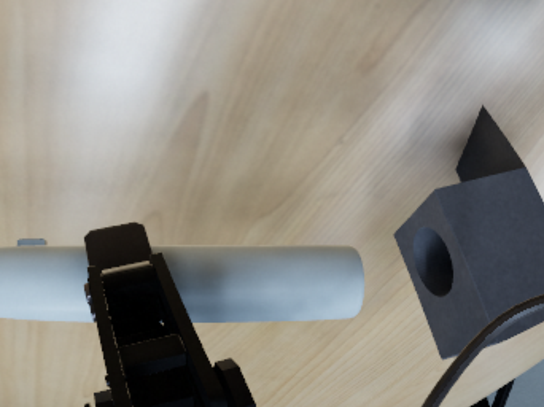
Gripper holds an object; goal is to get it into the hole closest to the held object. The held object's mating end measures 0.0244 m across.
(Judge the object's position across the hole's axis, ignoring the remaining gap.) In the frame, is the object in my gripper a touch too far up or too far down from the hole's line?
up
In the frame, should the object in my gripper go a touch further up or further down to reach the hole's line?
down
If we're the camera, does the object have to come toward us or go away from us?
away from us
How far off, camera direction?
3.7 mm too close to the camera.
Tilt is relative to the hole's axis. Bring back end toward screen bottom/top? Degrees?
Toward screen bottom, 14°
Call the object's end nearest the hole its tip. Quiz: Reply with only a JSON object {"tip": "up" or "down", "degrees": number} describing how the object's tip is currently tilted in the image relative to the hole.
{"tip": "down", "degrees": 14}
